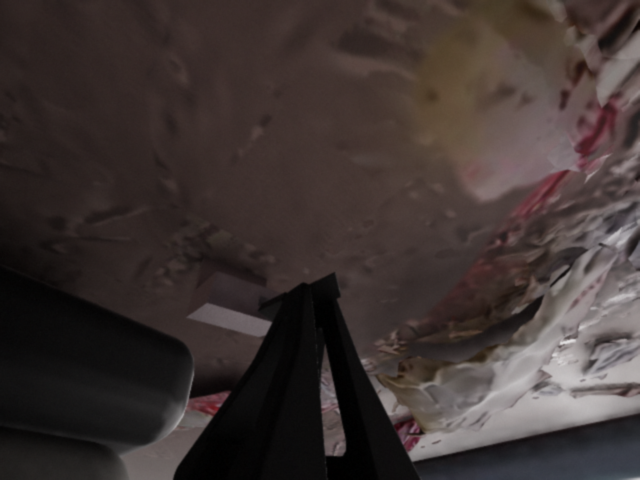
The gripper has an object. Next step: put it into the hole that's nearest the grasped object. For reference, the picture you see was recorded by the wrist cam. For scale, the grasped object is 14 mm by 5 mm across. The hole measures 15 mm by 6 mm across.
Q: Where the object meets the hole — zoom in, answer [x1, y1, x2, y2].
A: [230, 260, 330, 360]
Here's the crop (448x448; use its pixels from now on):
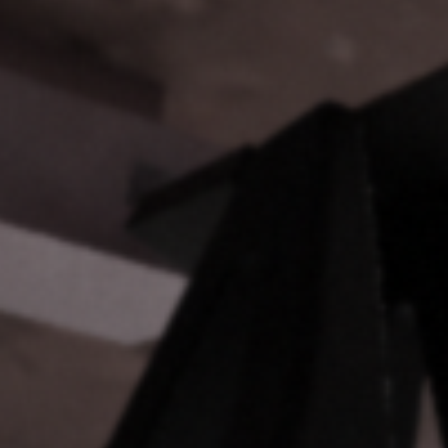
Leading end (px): (174, 244)
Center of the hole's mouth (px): (181, 198)
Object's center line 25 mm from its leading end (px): (270, 204)
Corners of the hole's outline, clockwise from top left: (135, 159), (236, 193), (227, 236), (124, 204)
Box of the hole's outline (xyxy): [124, 159, 236, 236]
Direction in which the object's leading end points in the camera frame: [-0.55, 0.36, 0.76]
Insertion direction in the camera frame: [-0.56, 0.35, 0.75]
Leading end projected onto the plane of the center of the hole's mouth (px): (152, 253)
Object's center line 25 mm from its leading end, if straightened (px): (273, 206)
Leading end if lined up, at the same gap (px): (204, 188)
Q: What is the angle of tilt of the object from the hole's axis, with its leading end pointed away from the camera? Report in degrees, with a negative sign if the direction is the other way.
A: 0
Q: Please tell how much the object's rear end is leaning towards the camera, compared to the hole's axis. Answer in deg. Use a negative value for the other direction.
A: 0
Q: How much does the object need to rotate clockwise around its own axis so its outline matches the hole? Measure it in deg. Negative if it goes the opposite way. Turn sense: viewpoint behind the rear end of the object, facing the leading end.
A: -17
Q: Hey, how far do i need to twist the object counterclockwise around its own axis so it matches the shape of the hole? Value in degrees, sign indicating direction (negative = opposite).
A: 17
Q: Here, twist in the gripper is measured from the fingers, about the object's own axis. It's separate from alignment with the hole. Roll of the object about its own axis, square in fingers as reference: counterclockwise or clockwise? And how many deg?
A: 15° clockwise
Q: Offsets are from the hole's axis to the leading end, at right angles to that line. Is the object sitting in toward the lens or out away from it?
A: in
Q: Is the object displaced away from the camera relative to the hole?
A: No
